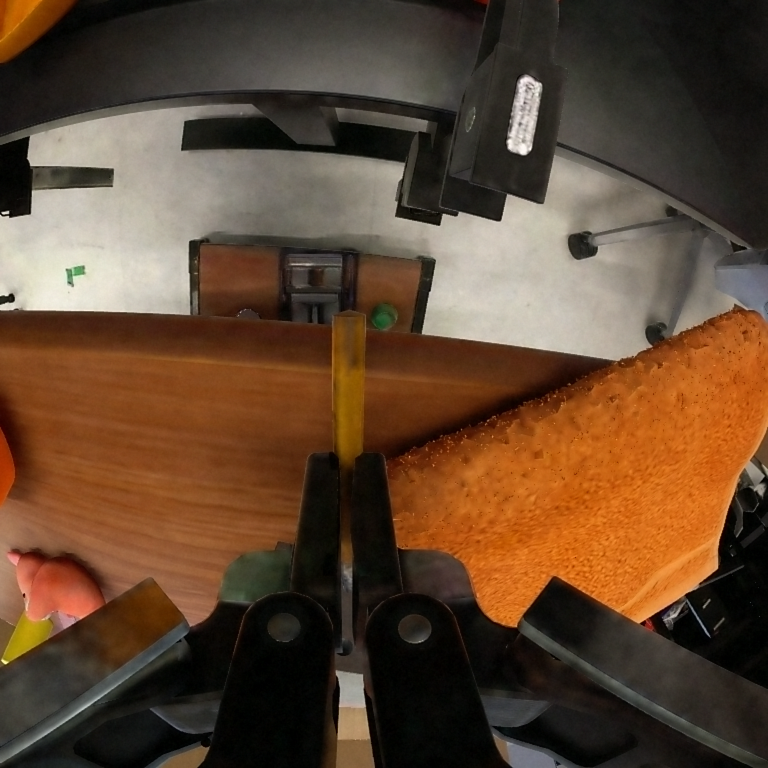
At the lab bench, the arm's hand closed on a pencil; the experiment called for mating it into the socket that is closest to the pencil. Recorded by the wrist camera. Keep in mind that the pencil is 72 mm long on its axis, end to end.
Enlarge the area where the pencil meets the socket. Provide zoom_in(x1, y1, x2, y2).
zoom_in(220, 460, 460, 700)
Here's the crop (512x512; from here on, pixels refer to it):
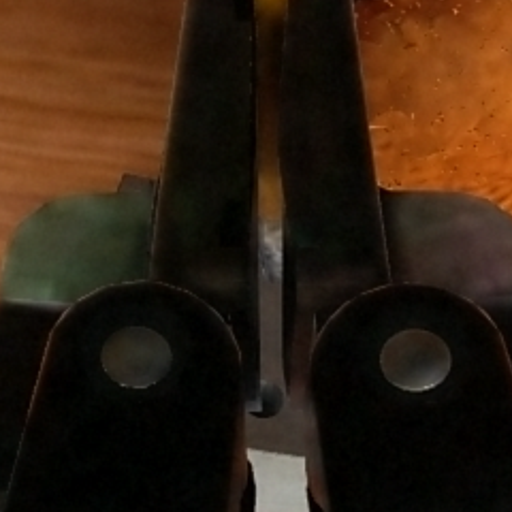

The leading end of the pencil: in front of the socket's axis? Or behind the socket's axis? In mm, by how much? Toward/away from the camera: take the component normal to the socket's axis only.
Behind, 3.5 mm

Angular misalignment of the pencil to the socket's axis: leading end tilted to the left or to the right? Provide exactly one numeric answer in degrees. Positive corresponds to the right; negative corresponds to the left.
5

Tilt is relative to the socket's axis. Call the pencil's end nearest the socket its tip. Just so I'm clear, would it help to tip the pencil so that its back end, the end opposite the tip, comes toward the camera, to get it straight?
Yes

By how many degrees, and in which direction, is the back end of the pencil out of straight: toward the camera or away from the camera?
9°, away from the camera
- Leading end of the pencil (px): [276, 274]
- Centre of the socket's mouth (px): [262, 399]
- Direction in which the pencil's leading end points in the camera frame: [-0.04, 0.95, 0.30]
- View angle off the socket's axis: 24°
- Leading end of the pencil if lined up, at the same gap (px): [275, 297]
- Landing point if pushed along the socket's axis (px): [263, 380]
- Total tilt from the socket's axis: 11°
